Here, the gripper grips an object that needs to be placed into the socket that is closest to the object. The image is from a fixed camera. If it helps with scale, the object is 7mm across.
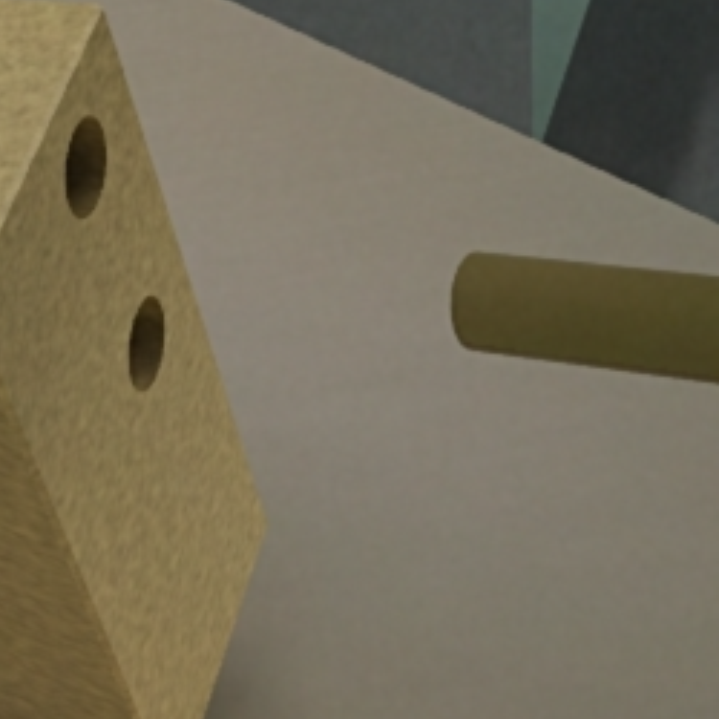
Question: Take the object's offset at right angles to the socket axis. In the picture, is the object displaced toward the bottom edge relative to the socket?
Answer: Yes

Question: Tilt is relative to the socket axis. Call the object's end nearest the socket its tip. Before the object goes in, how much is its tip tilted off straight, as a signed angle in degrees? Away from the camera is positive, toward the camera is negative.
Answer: +11°

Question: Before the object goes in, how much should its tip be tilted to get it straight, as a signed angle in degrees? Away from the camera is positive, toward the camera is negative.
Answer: -11°
